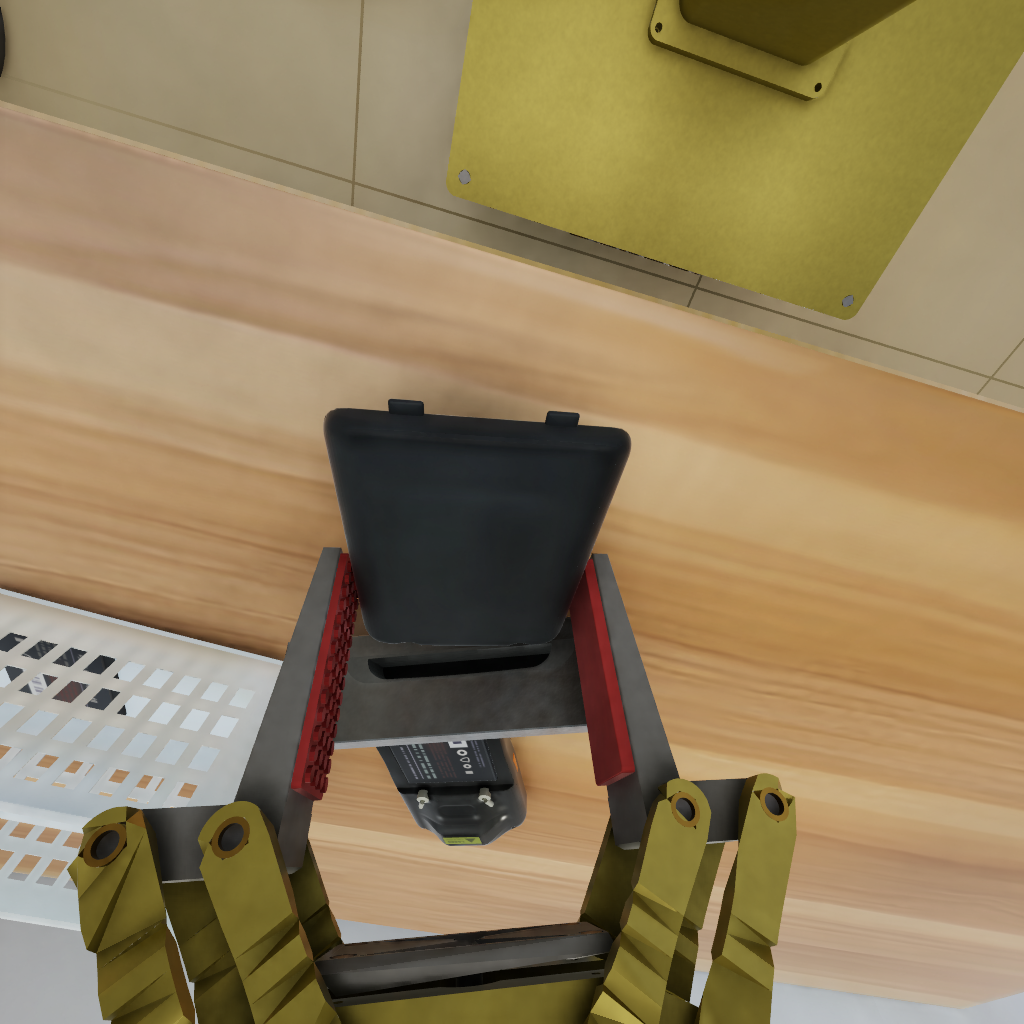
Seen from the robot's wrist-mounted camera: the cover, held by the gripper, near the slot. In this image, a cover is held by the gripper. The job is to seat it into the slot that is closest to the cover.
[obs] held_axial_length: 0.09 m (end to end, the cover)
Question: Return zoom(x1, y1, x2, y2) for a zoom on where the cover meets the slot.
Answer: zoom(160, 310, 730, 880)
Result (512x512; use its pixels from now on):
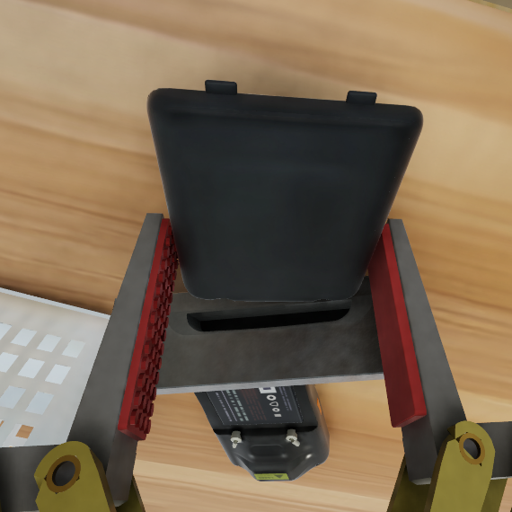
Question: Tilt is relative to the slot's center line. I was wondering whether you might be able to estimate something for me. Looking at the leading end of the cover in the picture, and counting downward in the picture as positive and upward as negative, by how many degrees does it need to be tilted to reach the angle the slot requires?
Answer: -14°
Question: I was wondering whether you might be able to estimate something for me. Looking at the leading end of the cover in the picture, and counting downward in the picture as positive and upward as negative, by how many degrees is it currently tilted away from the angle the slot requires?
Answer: +14°
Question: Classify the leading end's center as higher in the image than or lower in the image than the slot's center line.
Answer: higher
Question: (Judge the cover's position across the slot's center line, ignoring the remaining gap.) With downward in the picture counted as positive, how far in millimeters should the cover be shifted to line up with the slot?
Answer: +5.6 mm
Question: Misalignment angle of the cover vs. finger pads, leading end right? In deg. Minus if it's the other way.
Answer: 0
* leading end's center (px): [273, 295]
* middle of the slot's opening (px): [267, 316]
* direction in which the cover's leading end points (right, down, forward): [-0.12, 0.70, 0.71]
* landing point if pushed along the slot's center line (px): [279, 302]
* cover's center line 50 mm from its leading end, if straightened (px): [232, 246]
